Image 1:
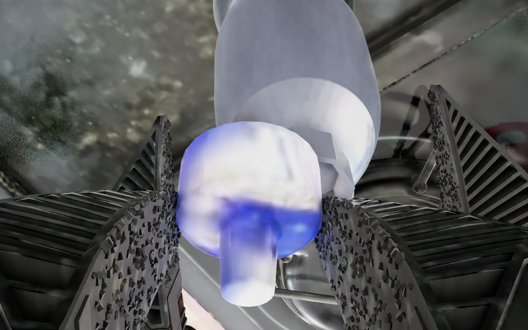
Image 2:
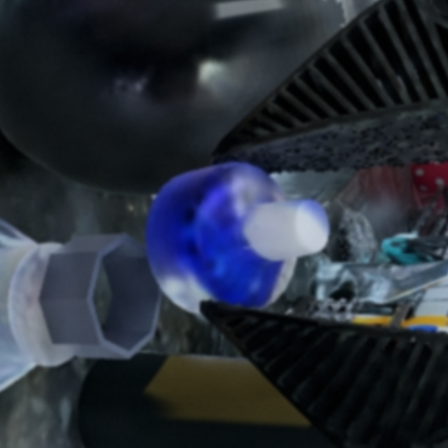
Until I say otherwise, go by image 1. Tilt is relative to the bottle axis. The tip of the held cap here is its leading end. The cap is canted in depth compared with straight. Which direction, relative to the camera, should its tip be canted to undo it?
Away from the camera
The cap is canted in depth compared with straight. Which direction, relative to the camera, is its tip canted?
Toward the camera
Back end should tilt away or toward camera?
toward
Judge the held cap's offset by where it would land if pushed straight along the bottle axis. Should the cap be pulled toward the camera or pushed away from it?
pushed
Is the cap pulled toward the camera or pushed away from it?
pulled
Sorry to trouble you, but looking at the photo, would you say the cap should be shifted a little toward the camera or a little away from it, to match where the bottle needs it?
away
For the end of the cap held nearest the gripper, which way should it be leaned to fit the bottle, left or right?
right
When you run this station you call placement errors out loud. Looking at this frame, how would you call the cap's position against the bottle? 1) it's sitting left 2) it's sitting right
1
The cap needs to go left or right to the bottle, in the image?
Right
